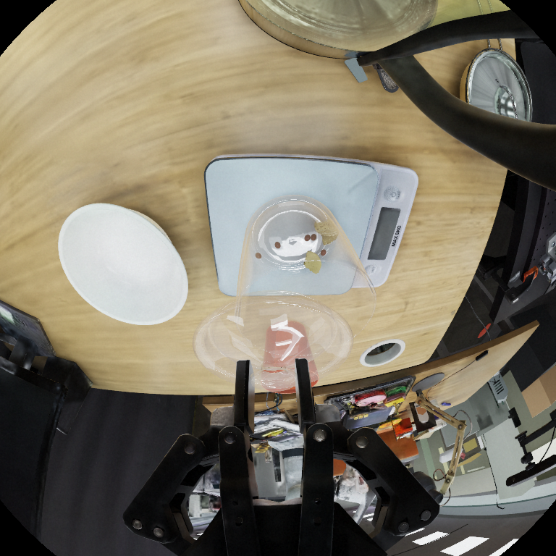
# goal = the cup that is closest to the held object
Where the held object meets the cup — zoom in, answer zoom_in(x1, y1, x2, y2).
zoom_in(70, 170, 410, 510)
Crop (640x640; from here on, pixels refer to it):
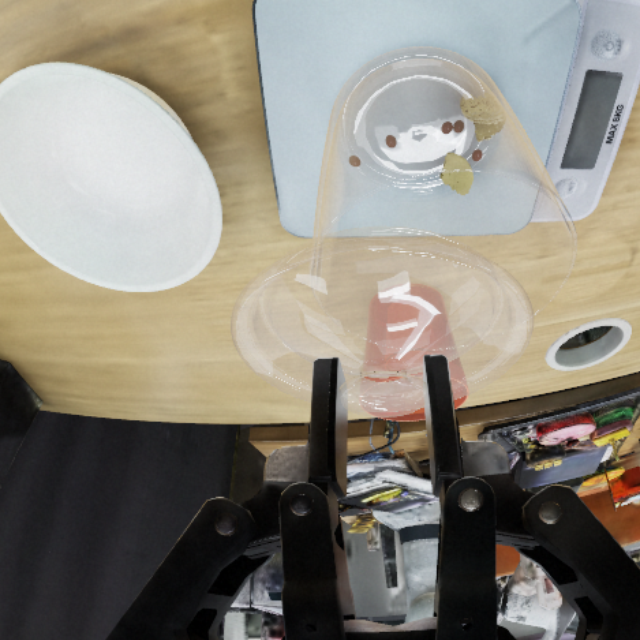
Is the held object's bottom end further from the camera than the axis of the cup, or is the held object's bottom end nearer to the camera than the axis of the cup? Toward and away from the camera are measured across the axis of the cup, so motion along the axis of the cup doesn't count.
Further
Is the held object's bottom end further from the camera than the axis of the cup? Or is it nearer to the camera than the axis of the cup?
Further
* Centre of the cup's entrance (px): (447, 279)
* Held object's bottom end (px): (381, 314)
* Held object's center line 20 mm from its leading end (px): (383, 368)
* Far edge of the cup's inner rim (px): (448, 348)
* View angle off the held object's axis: 54°
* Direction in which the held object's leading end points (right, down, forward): [-0.04, -0.65, 0.76]
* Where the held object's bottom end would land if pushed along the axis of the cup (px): (381, 297)
